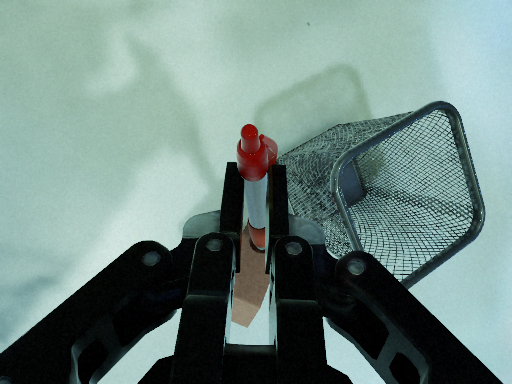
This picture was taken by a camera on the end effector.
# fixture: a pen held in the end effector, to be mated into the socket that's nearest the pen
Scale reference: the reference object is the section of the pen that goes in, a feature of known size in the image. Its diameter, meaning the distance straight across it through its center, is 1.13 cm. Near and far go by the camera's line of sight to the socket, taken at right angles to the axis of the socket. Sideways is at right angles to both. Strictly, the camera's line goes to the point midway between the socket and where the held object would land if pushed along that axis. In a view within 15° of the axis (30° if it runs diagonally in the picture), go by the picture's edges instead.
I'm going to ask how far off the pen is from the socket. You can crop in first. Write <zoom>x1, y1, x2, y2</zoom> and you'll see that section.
<zoom>210, 190, 310, 290</zoom>
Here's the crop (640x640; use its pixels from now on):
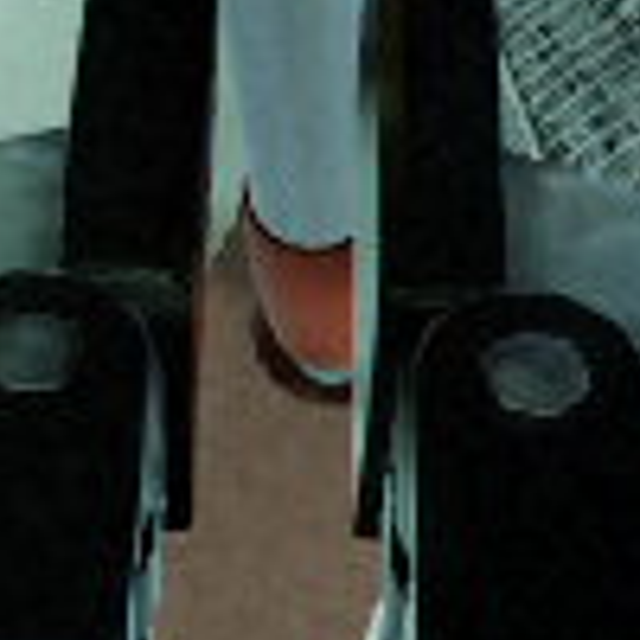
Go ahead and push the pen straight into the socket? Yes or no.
No. Swing the pen's back end 7° to the right and 14° away from the viewer, pivoting on its leading end. Shift the pen 2 mm to the left and 4 mm away from the viewer. Then slide it straight in.
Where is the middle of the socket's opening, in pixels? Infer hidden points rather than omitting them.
(328, 333)
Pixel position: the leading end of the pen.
(332, 362)
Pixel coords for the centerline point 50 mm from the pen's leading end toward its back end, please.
(315, 206)
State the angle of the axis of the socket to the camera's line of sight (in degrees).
27°
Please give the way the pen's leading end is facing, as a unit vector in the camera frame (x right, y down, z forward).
[0.04, 0.36, 0.93]
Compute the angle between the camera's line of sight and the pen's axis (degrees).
14°
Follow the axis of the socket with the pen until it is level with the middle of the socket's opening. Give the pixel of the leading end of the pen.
(329, 370)
